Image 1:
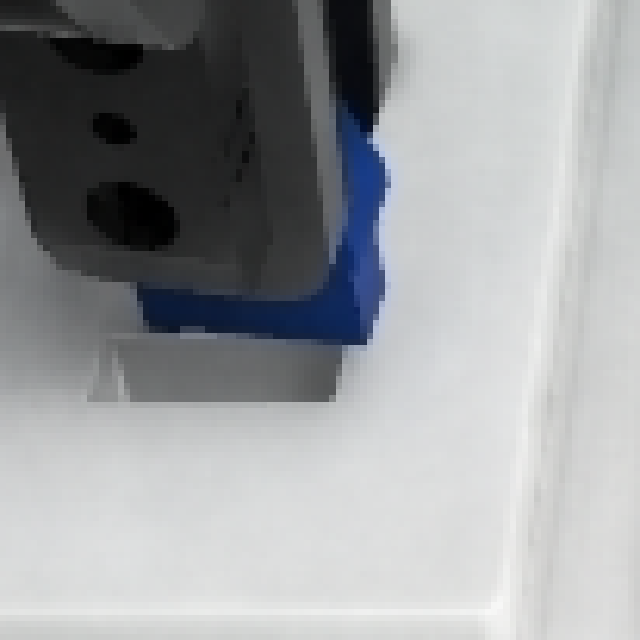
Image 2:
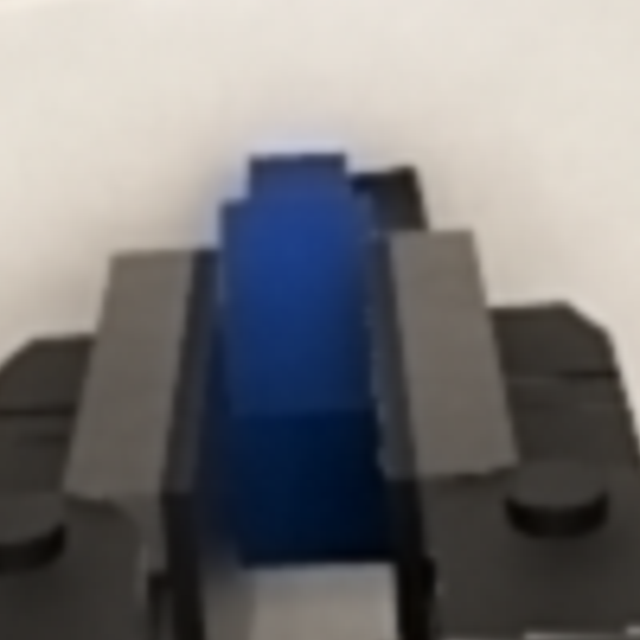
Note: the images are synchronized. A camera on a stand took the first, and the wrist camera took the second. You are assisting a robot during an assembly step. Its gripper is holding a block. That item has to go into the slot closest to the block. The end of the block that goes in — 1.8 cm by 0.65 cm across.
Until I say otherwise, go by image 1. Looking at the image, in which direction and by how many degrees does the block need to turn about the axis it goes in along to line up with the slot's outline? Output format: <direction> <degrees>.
counterclockwise 7
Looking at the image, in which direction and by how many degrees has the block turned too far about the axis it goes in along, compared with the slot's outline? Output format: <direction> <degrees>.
clockwise 7
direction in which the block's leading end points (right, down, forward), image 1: [0.10, 0.60, 0.80]
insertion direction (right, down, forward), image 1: [0.10, 0.65, 0.75]
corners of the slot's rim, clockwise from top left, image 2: x=302, y=182, x=416, y=167, x=468, y=439, x=356, y=452
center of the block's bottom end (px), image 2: x=305, y=284
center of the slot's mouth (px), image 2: x=386, y=311
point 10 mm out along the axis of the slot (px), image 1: x=190, y=269
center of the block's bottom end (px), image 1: x=266, y=305
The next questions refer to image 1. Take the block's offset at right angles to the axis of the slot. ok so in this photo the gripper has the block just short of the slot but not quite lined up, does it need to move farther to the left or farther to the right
farther to the left
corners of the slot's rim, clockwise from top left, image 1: x=104, y=334, x=346, y=331, x=332, y=400, x=85, y=402
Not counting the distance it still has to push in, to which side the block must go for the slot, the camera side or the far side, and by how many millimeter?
To the camera side, 3 mm.
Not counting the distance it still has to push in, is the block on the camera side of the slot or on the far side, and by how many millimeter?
On the far side, 3 mm.
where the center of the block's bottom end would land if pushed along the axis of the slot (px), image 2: x=307, y=270
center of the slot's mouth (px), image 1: x=216, y=366
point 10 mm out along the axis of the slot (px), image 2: x=381, y=387
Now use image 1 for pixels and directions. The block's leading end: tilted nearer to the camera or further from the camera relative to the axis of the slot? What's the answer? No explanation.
further
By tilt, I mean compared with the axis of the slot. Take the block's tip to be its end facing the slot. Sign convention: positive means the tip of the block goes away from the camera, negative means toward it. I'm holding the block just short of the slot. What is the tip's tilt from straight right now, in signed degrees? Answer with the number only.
4
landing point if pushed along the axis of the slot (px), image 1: x=271, y=324
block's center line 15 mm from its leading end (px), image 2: x=307, y=395
